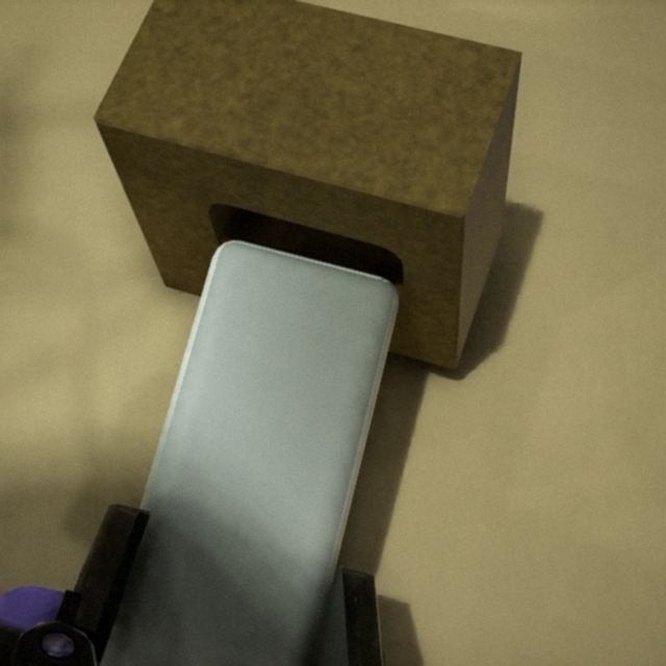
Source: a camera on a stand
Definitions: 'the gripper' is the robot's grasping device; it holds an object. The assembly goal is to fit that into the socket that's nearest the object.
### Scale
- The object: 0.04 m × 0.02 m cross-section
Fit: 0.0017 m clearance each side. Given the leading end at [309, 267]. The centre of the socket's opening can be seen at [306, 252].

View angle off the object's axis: 72°
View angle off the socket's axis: 64°
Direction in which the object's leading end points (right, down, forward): [0.24, -0.93, 0.26]
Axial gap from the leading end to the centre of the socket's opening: 2 mm
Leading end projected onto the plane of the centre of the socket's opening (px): [313, 257]

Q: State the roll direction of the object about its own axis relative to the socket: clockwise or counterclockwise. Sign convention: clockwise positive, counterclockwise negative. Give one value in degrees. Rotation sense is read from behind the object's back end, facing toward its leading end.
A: 11

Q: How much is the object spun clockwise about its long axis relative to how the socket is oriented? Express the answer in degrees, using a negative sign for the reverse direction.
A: 11

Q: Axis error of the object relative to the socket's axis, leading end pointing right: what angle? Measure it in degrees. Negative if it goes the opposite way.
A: -7

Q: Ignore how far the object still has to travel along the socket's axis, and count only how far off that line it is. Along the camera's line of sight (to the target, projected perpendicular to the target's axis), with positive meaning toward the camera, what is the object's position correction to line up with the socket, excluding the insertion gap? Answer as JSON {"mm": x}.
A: {"mm": 1}

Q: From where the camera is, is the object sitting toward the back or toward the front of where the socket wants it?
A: back

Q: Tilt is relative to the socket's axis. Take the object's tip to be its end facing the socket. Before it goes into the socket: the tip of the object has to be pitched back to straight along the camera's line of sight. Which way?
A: Away from the lens

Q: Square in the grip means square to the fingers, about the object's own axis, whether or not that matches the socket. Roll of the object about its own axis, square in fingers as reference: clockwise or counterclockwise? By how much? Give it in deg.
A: Counterclockwise, 9°
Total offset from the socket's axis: 2 mm
